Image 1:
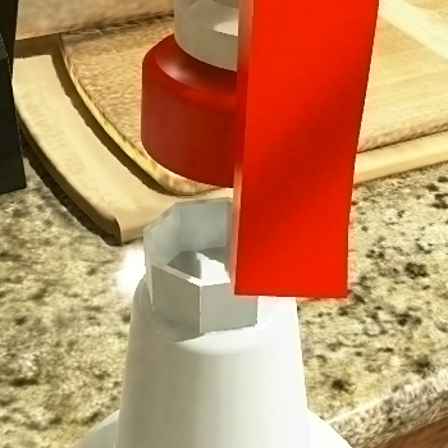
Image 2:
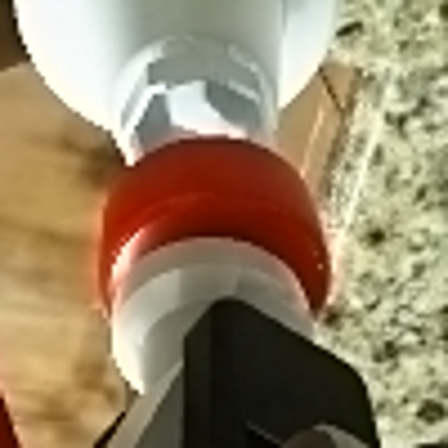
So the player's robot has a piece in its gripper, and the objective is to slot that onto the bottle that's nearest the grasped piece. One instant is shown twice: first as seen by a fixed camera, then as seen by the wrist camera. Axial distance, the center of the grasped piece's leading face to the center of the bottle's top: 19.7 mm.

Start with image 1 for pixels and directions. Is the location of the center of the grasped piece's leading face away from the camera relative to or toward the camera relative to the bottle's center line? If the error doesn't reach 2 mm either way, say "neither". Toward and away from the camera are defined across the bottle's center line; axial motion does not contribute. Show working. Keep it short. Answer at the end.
Image 1: leading end at (235, 138), bottle at (214, 238)
Image 2: leading end at (209, 228), bottle at (199, 144)
Let g be the gap along the axis, d the offset away from image 1's camera, and s the offset to the right in image 1
s ≈ 3.4 mm
In image 1 it looks 17.5 mm out along the axis: 0.79 g + 0.61 d - 0.01 s = 17.5
In image 2 it looks -0.4 mm across the axis (right is positive): 0.67 d - 0.75 s = -0.4
Solving: g = 19.7 mm, d = 3.2 mm
Answer: away
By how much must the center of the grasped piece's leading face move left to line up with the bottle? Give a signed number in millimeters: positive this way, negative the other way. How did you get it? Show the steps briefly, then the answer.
Leading end at (235, 138), bottle at (214, 238)
Gap along the axis ≈ 19.7 mm
Pushed straight on, it lands at (233, 228)
Its miss has a component of 18.0 px right
Scale that way ≈ 5.32 px/mm
Offset = 18.0 / 5.32 = 3.4 mm
Answer: +3.4
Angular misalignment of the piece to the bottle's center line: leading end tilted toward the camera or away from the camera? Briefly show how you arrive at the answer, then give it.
If it were straight, the piece would be seen about 59° from end-on
It's seen about 61° from end-on
Its rear end leans 61 - 59 = 2° away from the camera, so its leading end points toward the camera
Answer: toward
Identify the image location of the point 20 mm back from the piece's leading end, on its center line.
(245, 29)
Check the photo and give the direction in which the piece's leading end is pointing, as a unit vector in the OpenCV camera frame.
[-0.09, 0.80, 0.59]
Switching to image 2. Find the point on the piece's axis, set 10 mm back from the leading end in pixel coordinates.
(213, 270)
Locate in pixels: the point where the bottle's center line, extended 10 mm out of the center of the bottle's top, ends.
(203, 171)
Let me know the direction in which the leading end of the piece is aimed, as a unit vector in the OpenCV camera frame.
[-0.01, -0.41, 0.91]
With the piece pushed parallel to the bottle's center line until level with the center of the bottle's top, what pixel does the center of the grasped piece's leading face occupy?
(201, 168)
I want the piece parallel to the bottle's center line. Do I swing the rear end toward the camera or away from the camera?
toward
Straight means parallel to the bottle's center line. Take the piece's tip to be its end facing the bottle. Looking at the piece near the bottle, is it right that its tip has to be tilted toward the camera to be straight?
No
